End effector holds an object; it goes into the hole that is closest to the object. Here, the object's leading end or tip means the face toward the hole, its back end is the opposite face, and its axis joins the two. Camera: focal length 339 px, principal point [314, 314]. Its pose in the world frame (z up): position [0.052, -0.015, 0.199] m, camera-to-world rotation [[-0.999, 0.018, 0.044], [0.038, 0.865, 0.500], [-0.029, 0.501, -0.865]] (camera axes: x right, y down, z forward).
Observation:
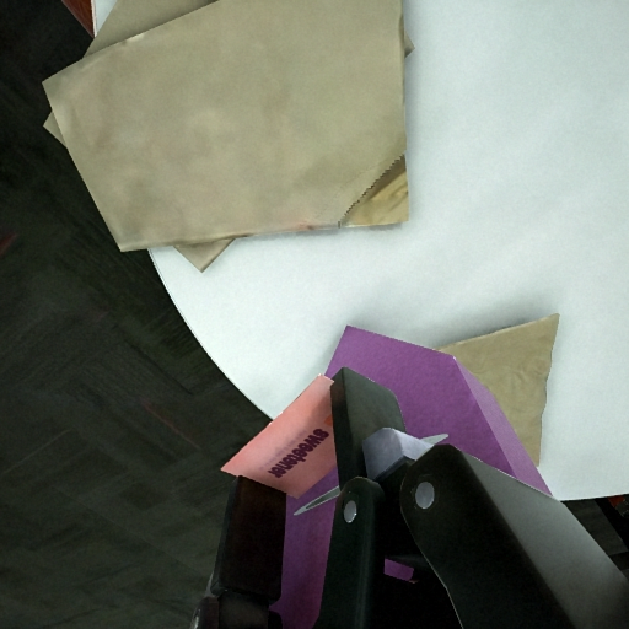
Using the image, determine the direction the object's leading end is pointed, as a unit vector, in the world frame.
[-0.80, 0.60, -0.05]
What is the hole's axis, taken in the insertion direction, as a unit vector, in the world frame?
[-0.69, 0.72, 0.00]
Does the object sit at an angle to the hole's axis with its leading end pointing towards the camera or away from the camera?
Towards
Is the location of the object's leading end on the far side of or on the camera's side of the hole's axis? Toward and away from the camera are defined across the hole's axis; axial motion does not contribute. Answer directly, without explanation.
Camera's side
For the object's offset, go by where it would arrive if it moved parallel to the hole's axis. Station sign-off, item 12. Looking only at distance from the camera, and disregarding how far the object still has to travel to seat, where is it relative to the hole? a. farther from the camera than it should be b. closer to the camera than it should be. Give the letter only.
b
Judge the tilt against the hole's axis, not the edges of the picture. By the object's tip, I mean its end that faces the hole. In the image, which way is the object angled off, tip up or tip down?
Tip up
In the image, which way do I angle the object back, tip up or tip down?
Tip down
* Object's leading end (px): [342, 461]
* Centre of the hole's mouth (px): [361, 479]
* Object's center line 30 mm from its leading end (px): [272, 431]
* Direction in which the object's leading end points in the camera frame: [0.82, 0.48, 0.31]
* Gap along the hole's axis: 15 mm
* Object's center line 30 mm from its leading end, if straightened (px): [281, 420]
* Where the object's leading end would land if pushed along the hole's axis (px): [369, 480]
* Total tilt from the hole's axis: 9 degrees
